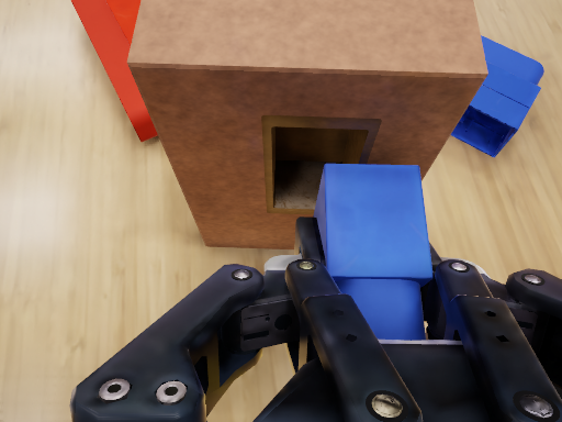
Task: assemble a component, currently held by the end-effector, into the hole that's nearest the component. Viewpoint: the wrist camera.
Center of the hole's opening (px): [313, 175]
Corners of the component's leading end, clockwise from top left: [324, 162], [420, 164], [378, 233], [309, 232]
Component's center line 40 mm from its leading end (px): [361, 307]
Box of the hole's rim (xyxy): [271, 126, 369, 210]
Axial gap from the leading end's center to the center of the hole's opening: 11.2 mm
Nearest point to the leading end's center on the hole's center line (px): [313, 200]
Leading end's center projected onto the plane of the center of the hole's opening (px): [354, 178]

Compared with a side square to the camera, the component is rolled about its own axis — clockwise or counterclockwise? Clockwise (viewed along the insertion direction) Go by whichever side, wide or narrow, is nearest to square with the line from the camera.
Clockwise

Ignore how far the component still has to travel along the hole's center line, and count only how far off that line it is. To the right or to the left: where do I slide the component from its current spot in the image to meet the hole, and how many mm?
To the left, 16.5 mm

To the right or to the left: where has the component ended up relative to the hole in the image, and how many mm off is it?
To the right, 16.5 mm

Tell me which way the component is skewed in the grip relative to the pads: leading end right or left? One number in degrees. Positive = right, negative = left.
-0.1

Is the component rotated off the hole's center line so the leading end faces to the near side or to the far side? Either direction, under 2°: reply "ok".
ok

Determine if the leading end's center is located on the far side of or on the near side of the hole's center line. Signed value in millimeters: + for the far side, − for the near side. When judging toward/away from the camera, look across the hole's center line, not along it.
+3.7
